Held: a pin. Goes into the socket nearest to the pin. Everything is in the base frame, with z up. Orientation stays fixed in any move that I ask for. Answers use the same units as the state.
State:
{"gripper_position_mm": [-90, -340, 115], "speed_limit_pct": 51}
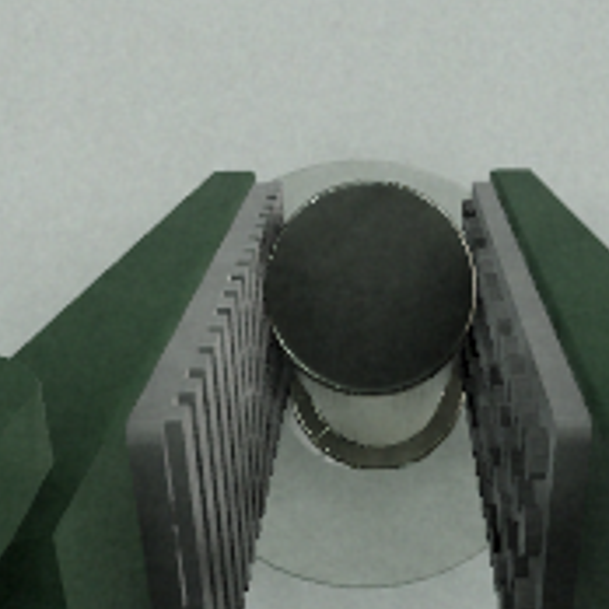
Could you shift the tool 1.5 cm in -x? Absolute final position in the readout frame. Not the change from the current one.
[-105, -340, 115]
